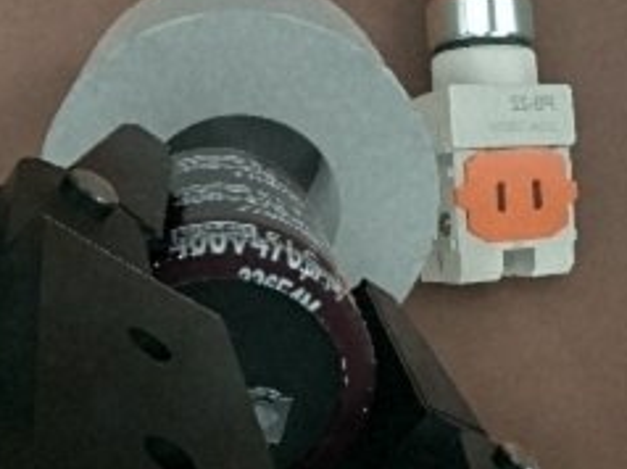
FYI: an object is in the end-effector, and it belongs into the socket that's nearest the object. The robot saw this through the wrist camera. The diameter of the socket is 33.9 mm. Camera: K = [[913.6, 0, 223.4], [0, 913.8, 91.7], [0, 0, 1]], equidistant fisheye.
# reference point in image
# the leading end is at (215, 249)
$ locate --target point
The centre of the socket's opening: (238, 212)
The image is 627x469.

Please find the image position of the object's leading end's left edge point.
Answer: (108, 251)

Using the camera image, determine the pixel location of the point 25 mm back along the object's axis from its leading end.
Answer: (218, 312)

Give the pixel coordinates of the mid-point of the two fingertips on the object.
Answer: (220, 279)

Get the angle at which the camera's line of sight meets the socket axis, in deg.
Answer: 23 degrees

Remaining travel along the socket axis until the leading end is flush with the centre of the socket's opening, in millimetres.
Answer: 15 mm

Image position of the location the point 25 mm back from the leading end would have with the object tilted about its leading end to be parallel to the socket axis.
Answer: (213, 336)

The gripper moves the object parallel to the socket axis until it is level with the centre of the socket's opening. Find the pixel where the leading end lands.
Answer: (215, 209)

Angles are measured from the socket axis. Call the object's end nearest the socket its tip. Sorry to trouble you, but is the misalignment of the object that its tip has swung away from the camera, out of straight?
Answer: Yes

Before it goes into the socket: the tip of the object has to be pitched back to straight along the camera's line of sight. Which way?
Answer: Toward the lens
